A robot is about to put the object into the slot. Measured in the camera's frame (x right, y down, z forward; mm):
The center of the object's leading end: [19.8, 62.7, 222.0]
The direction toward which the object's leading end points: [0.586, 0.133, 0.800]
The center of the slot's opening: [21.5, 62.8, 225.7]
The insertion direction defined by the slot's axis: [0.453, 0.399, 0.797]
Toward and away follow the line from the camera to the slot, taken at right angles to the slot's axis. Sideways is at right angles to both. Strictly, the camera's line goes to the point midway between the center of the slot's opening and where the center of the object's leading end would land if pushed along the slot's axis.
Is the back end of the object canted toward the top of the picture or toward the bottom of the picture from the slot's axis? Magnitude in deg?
down, 17°

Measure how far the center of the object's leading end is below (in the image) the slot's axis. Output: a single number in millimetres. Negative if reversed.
1.4

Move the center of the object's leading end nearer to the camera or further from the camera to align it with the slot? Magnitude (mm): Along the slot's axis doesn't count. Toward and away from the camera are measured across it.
further, 0.8 mm
